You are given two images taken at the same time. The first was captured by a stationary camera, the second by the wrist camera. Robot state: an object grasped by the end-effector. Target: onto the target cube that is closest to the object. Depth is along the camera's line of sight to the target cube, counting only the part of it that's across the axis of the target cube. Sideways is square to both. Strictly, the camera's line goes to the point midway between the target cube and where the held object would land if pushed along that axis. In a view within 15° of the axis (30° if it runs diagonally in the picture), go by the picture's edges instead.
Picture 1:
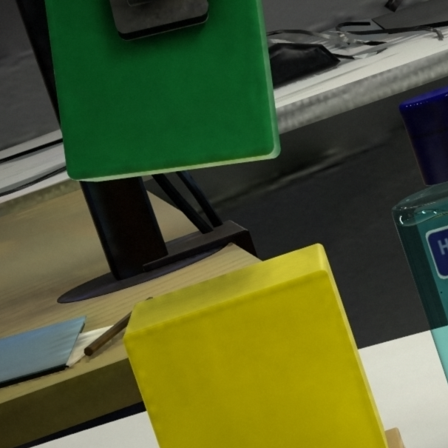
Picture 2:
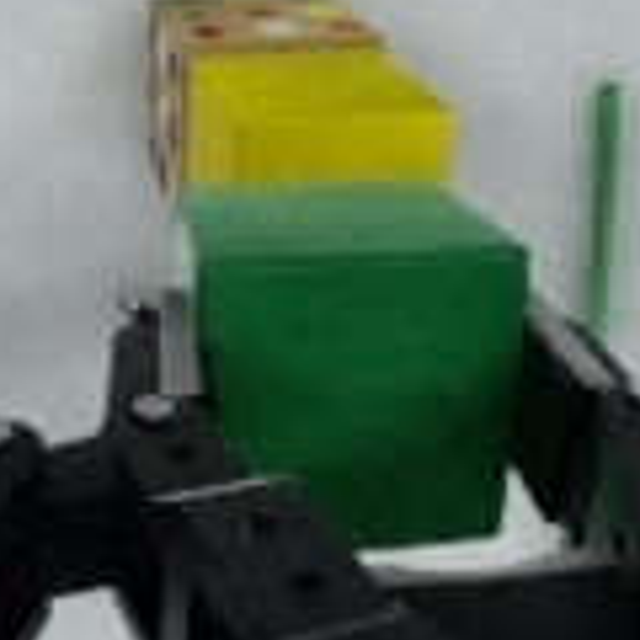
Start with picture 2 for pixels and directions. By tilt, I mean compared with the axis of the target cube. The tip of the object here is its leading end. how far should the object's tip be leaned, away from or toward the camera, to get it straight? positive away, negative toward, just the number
-13.0°
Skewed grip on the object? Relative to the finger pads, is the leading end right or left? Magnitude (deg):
Left, 1.6°
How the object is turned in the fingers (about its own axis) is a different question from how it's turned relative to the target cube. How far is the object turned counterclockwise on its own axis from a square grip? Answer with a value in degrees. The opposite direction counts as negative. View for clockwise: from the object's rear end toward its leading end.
1.2
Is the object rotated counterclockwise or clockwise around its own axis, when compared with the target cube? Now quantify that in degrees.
Clockwise, 0.7°
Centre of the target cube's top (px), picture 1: (225, 287)
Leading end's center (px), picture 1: (178, 169)
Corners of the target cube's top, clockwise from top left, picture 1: (131, 304), (322, 240), (326, 268), (119, 337)
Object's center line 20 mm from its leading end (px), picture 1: (168, 87)
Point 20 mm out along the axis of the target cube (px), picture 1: (198, 207)
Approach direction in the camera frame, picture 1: [0.32, 0.94, 0.13]
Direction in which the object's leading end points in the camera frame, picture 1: [0.13, 0.99, 0.01]
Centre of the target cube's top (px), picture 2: (342, 224)
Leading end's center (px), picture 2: (306, 306)
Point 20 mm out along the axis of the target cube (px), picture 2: (374, 266)
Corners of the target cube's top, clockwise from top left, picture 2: (234, 123), (456, 109), (434, 311), (228, 334)
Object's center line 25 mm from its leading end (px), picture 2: (332, 353)
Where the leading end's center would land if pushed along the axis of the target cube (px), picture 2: (267, 241)
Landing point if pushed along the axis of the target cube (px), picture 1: (216, 280)
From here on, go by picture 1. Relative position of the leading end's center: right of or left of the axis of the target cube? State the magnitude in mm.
Left, 1.4 mm
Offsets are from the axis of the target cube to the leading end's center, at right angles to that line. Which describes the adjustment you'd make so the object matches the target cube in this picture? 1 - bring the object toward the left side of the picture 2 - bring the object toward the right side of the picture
2
